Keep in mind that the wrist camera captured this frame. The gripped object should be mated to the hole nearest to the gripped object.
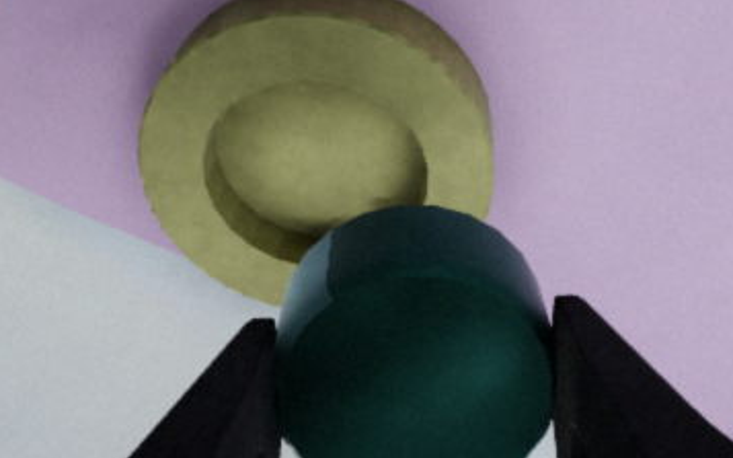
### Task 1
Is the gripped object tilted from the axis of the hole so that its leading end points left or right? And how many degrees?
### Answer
Left, 3 deg

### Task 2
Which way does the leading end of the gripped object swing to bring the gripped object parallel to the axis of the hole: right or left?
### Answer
Right

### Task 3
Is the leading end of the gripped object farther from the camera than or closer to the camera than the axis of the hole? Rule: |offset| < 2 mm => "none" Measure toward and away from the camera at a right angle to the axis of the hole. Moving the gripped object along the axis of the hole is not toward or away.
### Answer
Closer

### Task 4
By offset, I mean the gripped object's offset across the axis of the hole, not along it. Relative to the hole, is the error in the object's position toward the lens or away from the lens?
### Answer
Toward the lens

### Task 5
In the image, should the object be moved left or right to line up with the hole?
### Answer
Left

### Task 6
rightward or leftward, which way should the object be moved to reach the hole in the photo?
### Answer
leftward

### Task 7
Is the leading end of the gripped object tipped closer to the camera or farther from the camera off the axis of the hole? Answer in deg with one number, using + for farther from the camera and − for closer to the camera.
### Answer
10

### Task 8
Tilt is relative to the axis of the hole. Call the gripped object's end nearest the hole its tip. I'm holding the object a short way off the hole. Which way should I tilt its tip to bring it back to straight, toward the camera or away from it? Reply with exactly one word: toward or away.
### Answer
toward

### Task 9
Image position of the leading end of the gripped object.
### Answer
[412, 324]

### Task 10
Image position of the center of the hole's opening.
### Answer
[315, 177]

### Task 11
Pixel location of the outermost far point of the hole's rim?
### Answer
[301, 265]

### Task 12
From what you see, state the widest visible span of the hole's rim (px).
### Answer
228 px

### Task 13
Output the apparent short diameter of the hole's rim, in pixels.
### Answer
188 px

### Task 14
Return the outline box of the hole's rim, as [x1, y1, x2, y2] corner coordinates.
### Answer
[202, 76, 428, 267]

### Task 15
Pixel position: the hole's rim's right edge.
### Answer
[426, 196]

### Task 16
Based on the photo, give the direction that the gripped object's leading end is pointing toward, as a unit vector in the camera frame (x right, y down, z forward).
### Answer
[-0.05, -0.31, 0.95]

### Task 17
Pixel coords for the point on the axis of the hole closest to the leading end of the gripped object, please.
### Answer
[271, 336]

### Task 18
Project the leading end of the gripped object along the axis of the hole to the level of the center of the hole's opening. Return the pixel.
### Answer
[426, 165]

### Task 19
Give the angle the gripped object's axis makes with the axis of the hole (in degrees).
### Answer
11 deg
